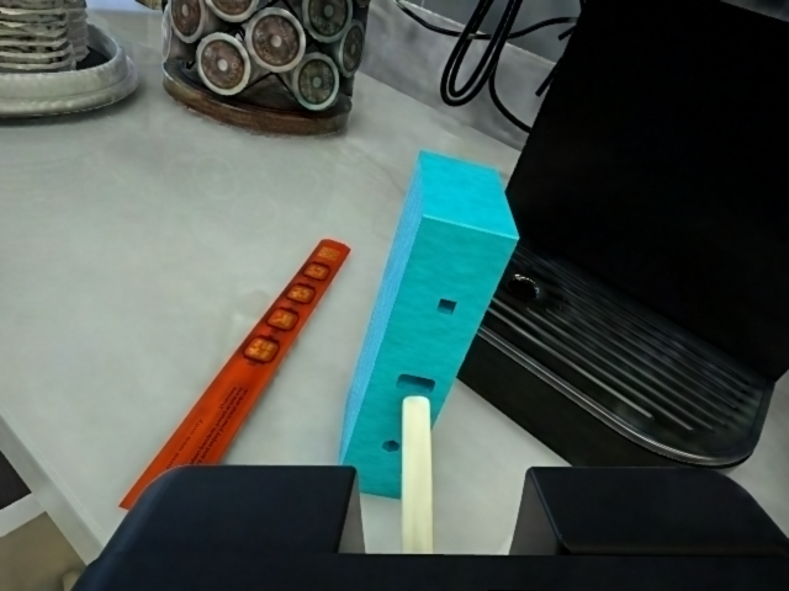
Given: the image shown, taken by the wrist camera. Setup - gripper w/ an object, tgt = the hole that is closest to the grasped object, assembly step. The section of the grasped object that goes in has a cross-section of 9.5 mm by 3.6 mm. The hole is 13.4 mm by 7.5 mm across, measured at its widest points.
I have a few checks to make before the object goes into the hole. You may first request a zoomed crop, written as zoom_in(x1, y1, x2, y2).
zoom_in(330, 320, 480, 470)
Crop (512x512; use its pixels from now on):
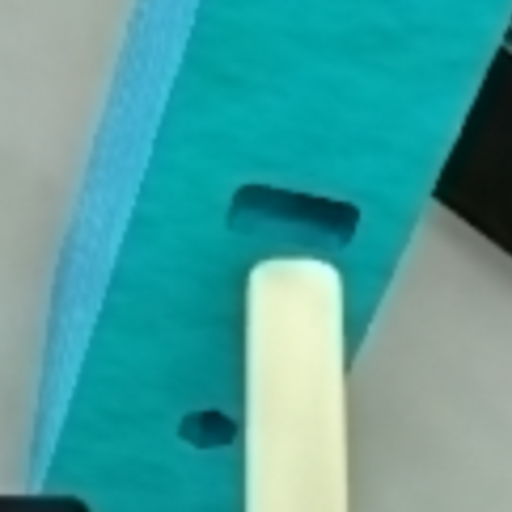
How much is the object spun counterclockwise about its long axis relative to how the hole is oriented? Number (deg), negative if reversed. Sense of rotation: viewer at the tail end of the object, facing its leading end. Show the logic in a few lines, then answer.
Across its leading end, its midline runs from (249, 262) to (338, 264)
Matched to the hole, that would run from (251, 258) to (336, 268)
So it's rolled about 14° counterclockwise
Answer: 14
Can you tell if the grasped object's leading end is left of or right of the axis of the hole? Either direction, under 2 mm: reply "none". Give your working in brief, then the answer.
Leading end at (294, 263), hole at (292, 218)
Gap along the axis ≈ 6.7 mm
Pushed straight in, it lands at (293, 215)
Its miss has a component of 1.0 px right
Scale that way ≈ 9.7 px/mm
Offset = 1.0 / 9.7 = 0.1 mm
Answer: none
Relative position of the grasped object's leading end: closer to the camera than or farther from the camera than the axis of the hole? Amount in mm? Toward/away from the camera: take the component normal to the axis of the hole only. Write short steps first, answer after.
Leading end at (294, 263), hole at (292, 218)
Gap along the axis ≈ 6.7 mm
Pushed straight in, it lands at (293, 215)
Its miss has a component of 2.4 px closer to the camera
Scale that way ≈ 6.84 px/mm
Offset = 2.4 / 6.84 = 0.4 mm
Answer: Closer, 0.4 mm
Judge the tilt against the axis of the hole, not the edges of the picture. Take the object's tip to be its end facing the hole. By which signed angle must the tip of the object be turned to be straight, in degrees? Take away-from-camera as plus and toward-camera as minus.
+18°
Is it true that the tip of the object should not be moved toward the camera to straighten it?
Yes
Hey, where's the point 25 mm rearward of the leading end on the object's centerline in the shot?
(297, 511)
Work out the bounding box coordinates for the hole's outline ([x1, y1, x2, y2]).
[226, 184, 359, 250]
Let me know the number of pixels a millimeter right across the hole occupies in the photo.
9.7
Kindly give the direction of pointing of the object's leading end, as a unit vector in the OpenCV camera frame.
[0.01, -0.80, 0.59]
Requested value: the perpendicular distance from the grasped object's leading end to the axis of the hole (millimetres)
0.4 mm
